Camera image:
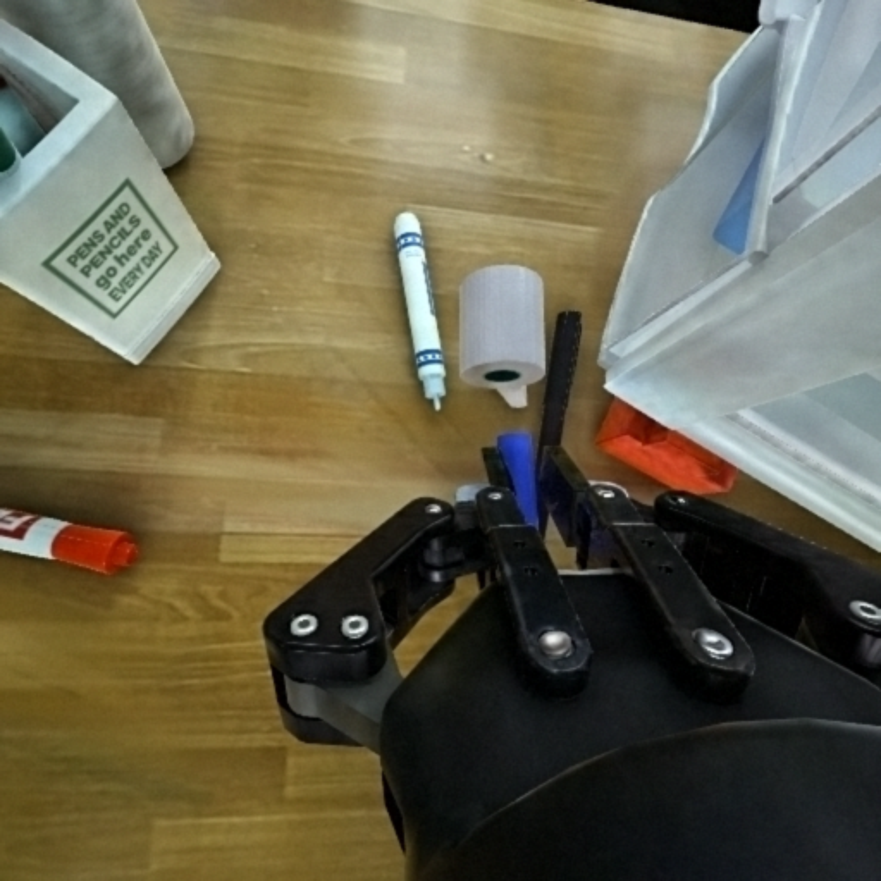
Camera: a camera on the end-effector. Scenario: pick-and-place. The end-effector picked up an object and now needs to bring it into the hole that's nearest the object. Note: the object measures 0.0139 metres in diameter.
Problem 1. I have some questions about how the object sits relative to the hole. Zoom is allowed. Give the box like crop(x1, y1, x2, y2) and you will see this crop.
crop(410, 320, 630, 540)
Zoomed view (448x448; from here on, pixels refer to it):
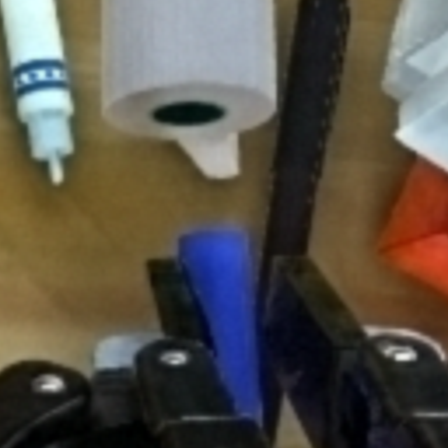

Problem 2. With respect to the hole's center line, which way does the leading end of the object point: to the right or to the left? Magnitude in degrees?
left, 3 deg

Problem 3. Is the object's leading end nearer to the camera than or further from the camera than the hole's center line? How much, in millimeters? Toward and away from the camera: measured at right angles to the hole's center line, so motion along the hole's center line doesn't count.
Hard to tell from this view: somewhere between 10 mm nearer and 0 mm. I'd look again from closer, or from another side.
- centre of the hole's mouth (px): (188, 114)
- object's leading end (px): (211, 236)
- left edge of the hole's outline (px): (152, 115)
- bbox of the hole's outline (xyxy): [152, 102, 223, 125]
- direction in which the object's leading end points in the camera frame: [-0.04, -0.98, 0.20]
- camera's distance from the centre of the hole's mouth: 19.0 cm
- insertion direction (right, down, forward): [0.01, -0.98, 0.17]
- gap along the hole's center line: 27 mm
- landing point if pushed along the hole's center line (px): (208, 103)
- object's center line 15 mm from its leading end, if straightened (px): (212, 312)
